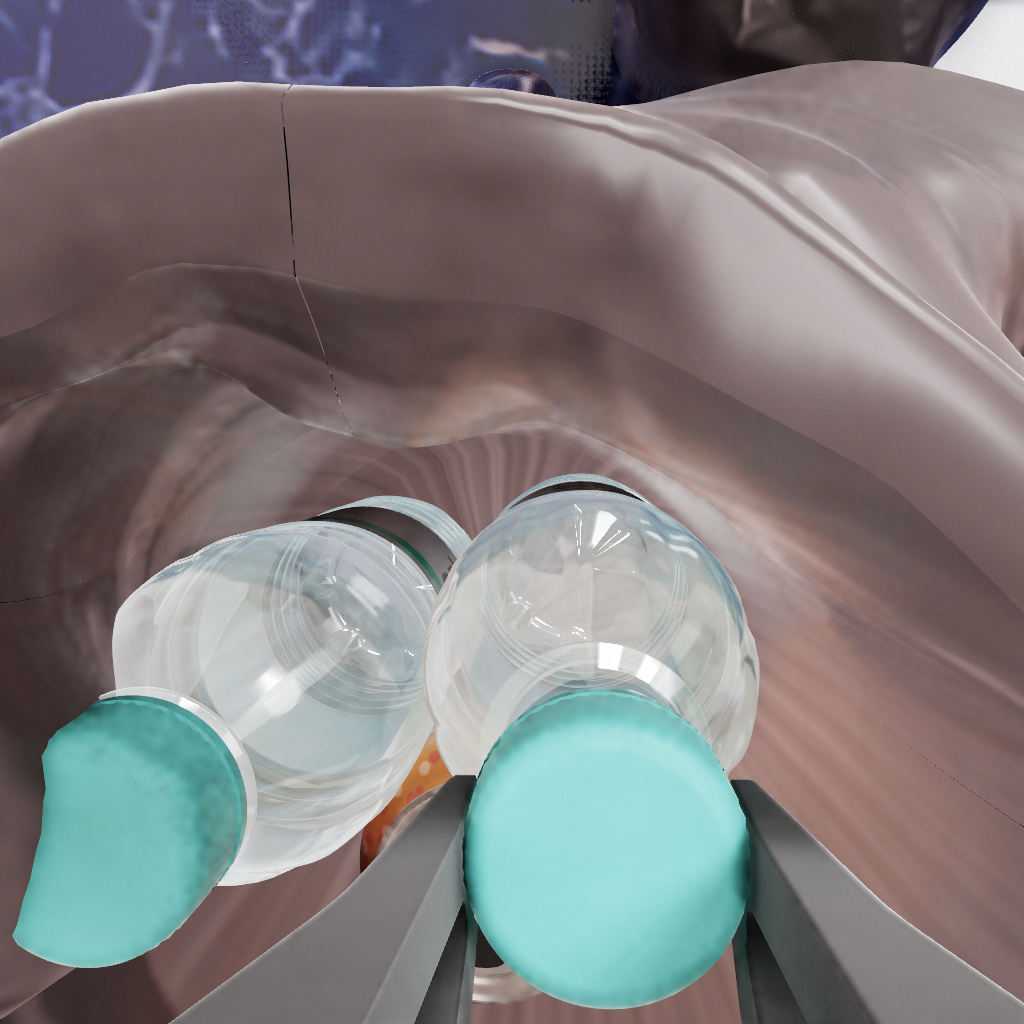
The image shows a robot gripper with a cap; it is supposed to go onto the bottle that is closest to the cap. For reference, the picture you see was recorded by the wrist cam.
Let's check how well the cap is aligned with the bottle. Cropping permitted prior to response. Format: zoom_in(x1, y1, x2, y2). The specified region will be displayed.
zoom_in(370, 450, 920, 1000)
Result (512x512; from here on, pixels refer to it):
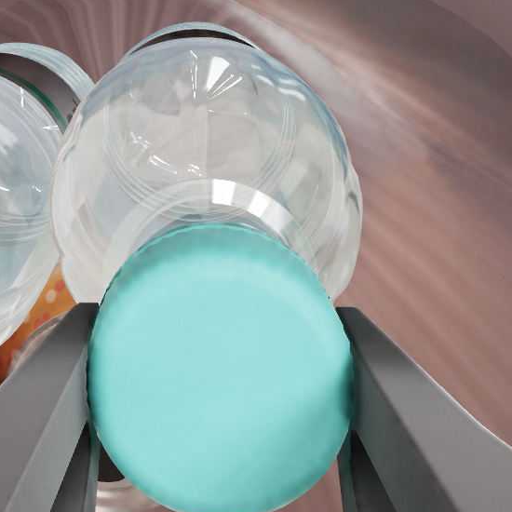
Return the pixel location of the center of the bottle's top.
(209, 286)
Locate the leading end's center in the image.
(215, 342)
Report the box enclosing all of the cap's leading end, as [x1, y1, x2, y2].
[96, 221, 337, 463]
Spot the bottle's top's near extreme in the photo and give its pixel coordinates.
(200, 179)
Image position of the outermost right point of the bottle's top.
(320, 279)
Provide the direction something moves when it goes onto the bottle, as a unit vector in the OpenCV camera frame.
[0.06, -0.08, 1.00]
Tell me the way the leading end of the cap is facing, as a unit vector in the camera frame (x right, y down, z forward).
[0.07, 0.01, 1.00]
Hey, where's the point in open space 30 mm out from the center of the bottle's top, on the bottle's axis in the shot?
(217, 379)
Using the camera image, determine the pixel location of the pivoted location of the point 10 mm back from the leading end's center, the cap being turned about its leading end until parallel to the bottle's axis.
(218, 376)
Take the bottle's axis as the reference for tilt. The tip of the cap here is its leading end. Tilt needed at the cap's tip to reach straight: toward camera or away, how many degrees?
Toward, 5°
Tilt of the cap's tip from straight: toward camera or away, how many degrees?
Away, 5°
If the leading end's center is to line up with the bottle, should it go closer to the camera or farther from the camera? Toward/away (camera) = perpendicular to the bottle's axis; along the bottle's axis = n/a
Closer
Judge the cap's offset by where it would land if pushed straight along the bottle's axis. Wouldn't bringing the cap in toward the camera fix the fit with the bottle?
Yes
